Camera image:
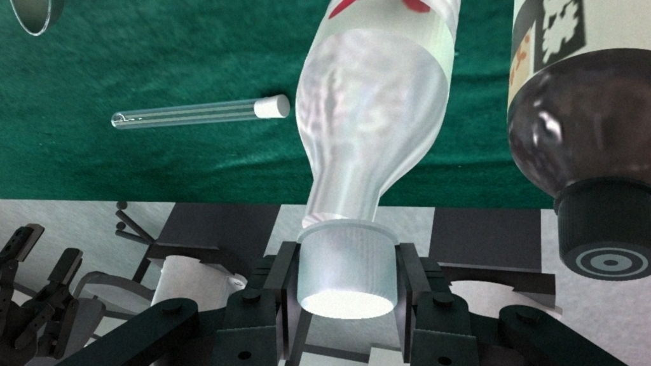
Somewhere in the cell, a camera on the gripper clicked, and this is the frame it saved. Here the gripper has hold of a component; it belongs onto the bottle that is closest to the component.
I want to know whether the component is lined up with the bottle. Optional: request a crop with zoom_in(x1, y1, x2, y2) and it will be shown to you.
zoom_in(290, 130, 520, 360)
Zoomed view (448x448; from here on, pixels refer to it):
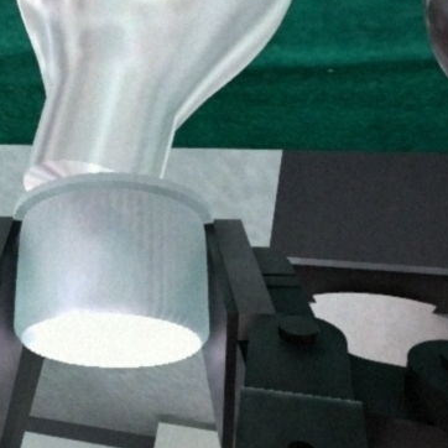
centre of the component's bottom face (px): x=112, y=217
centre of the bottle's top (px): x=88, y=197
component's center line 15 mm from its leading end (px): x=111, y=300
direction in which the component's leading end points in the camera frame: [0.04, -0.85, 0.53]
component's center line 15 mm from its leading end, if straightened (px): x=93, y=297

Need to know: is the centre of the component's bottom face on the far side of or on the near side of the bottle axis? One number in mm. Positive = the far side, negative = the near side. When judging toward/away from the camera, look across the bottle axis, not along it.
-12.0

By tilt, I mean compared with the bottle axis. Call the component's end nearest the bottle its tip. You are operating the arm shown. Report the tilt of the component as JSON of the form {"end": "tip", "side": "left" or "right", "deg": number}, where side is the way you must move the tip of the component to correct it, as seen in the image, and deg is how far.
{"end": "tip", "side": "right", "deg": 12}

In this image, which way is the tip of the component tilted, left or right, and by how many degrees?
Left, 12 degrees
